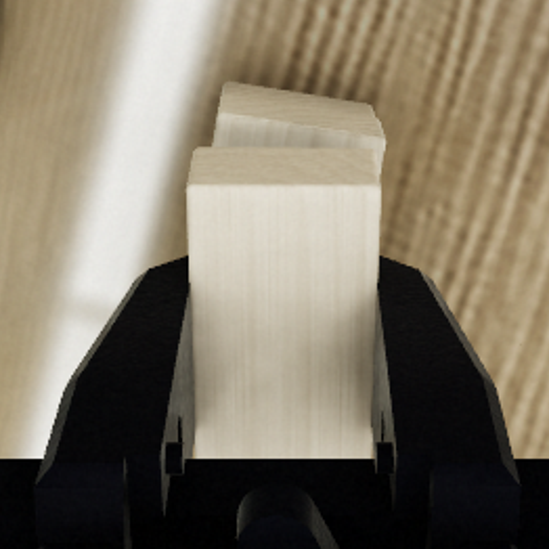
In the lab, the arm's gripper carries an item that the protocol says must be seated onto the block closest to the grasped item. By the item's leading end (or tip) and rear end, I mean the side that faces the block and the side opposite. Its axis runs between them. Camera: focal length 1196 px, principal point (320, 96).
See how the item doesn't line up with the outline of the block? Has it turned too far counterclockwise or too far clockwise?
counterclockwise
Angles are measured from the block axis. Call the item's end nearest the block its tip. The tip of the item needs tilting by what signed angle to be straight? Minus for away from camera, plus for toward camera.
-9°
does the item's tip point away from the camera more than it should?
no
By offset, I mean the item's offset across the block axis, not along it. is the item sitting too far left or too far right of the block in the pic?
too far right
